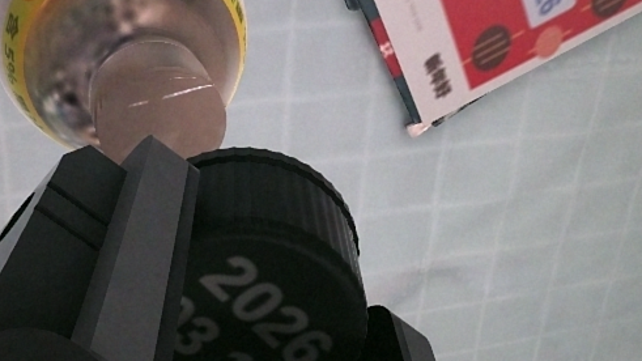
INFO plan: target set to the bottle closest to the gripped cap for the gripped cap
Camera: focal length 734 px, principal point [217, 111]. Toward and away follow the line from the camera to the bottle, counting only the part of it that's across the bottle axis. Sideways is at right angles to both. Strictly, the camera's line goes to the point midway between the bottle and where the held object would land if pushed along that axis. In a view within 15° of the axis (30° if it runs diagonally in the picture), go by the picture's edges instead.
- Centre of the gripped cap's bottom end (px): [242, 247]
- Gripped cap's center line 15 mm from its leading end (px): [241, 322]
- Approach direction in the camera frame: [-0.24, -0.40, 0.89]
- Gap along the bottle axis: 46 mm
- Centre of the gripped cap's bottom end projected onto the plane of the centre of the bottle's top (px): [176, 110]
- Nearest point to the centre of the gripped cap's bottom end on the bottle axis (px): [223, 270]
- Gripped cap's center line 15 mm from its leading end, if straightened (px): [277, 320]
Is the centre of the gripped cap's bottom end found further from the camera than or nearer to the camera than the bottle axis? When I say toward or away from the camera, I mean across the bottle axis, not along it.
Nearer
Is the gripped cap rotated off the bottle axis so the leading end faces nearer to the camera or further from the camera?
Further
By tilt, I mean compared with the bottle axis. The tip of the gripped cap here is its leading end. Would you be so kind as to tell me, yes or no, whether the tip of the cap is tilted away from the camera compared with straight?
Yes
